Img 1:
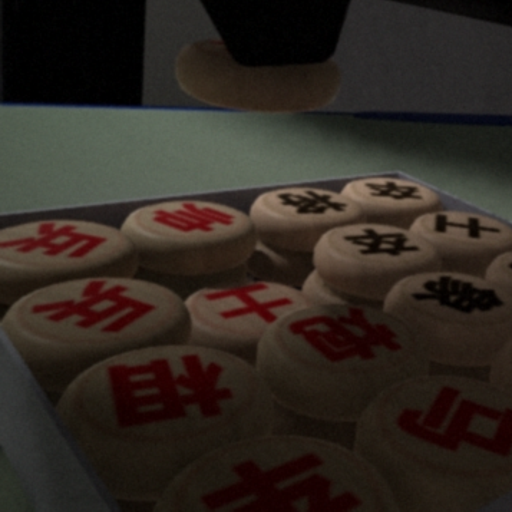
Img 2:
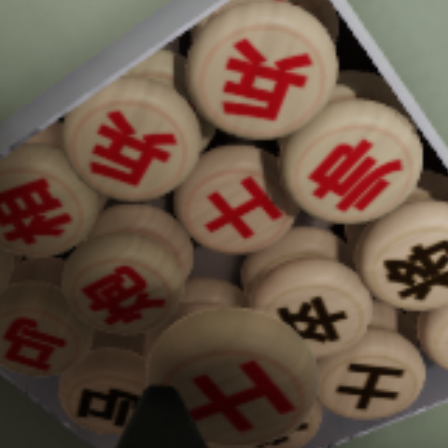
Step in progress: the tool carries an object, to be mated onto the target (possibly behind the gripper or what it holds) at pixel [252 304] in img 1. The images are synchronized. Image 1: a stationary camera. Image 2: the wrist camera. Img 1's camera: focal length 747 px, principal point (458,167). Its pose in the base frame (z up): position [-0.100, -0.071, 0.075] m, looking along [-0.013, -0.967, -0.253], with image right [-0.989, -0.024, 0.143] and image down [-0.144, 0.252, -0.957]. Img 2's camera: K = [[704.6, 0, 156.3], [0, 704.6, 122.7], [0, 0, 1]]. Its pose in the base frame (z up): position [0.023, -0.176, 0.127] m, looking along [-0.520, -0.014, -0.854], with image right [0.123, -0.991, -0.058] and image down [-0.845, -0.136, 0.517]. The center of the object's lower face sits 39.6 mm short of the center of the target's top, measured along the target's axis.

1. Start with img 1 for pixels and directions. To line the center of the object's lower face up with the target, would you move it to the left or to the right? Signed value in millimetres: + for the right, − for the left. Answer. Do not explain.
+1.7

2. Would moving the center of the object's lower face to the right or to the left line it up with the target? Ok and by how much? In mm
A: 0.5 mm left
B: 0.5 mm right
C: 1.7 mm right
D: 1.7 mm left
C

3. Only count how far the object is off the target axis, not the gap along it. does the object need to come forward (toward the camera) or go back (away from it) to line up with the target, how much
back, 2.3 mm

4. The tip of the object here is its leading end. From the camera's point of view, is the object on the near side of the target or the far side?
The near side.

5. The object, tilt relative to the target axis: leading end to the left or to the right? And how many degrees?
1° right

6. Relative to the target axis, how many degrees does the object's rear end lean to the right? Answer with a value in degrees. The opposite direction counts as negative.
-1

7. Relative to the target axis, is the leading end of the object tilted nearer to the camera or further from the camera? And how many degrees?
1° further
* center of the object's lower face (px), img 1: (258,97)
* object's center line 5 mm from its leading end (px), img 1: (260,68)
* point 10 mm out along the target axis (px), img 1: (256,254)
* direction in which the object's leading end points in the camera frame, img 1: [-0.14, 0.95, 0.27]
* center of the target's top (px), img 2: (236,212)
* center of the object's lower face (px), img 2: (231,358)
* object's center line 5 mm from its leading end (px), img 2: (231,384)
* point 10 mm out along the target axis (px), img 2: (238,243)
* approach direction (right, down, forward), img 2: [0.06, -0.52, 0.85]
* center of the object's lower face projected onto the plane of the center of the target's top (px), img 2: (225,206)
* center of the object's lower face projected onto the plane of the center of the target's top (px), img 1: (242,310)

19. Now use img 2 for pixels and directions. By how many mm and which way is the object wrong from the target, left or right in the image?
2.4 mm left

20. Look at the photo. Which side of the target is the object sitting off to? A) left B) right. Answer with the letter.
A
